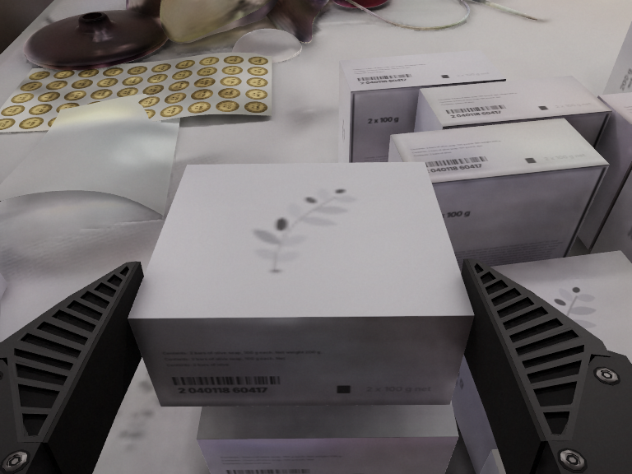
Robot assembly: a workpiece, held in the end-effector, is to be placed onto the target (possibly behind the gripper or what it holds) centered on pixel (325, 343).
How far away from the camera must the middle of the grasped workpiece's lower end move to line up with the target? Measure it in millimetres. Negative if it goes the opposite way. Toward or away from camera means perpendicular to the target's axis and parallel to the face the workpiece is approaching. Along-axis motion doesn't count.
0
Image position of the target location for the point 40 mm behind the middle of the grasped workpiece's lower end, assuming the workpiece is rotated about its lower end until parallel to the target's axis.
(302, 244)
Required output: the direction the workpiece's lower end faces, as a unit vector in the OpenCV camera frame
[0.01, 0.77, 0.63]
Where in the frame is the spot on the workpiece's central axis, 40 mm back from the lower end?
(303, 239)
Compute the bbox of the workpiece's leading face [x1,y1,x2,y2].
[160, 244, 450, 406]
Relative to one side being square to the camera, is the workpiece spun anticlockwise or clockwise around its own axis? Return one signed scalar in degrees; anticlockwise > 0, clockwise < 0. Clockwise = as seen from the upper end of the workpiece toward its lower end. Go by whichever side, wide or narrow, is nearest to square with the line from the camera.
-2.5
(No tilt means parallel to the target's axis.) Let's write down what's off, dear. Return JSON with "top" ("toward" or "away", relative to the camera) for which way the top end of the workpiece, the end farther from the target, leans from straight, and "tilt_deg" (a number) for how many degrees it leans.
{"top": "away", "tilt_deg": 4.0}
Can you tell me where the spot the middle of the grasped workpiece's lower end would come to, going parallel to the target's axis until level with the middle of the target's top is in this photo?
(308, 344)
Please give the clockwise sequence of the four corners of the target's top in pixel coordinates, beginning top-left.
(224, 273), (424, 270), (460, 437), (194, 440)
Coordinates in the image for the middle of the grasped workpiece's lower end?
(306, 313)
